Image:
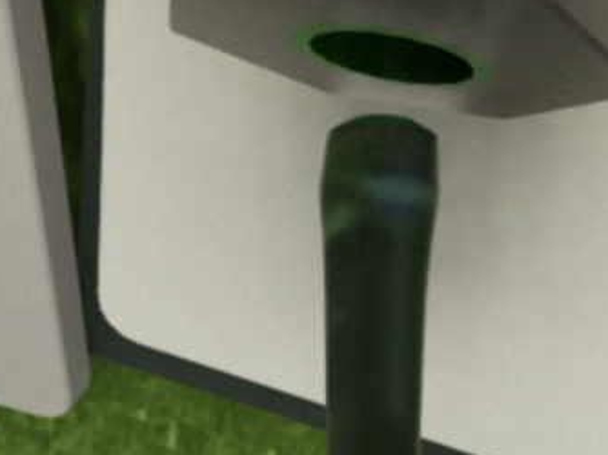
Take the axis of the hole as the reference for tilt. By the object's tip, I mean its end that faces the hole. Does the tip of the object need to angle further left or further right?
Further right
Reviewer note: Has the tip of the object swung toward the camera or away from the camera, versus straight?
The tip has swung 4° away from the camera.
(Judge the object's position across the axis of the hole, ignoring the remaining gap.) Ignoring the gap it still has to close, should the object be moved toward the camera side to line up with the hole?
Yes
